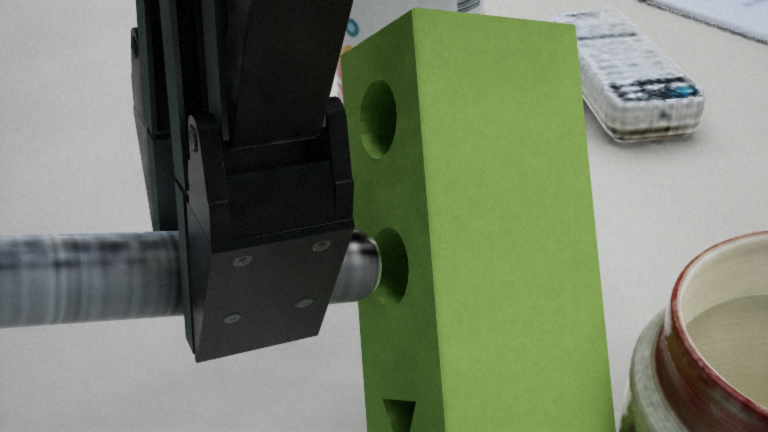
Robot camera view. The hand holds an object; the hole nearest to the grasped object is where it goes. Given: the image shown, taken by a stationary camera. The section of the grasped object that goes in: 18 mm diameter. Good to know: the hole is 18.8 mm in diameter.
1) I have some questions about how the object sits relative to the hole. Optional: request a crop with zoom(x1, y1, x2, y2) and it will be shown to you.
zoom(100, 40, 460, 400)
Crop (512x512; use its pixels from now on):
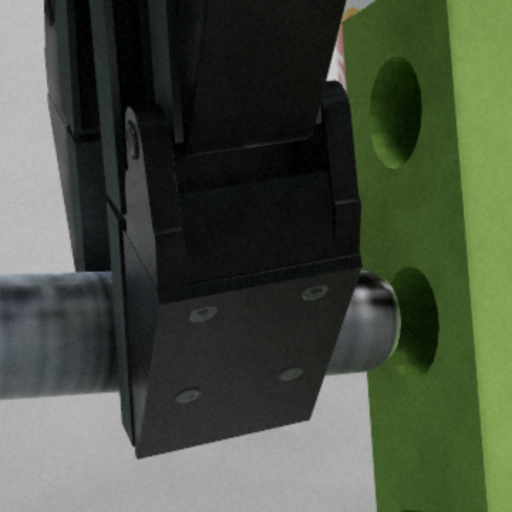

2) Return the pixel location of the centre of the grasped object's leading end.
(380, 318)

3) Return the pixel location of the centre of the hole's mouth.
(410, 323)

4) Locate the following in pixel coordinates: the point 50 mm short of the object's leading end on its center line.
(73, 334)

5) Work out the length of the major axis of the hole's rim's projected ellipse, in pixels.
114 px

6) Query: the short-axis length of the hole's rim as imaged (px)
54 px

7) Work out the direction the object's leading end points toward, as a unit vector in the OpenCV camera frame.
[0.87, -0.02, 0.49]

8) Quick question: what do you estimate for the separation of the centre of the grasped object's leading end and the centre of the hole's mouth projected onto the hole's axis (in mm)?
7.1 mm

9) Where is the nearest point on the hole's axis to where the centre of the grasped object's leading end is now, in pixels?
(372, 325)

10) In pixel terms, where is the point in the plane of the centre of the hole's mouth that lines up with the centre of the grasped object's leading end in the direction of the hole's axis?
(418, 317)

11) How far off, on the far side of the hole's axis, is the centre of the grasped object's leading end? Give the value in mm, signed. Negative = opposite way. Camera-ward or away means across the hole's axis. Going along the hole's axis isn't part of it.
-3.0

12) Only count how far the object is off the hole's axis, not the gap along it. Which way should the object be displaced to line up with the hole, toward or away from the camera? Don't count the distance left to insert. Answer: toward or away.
away

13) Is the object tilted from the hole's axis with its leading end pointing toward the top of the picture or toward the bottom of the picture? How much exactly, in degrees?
0°
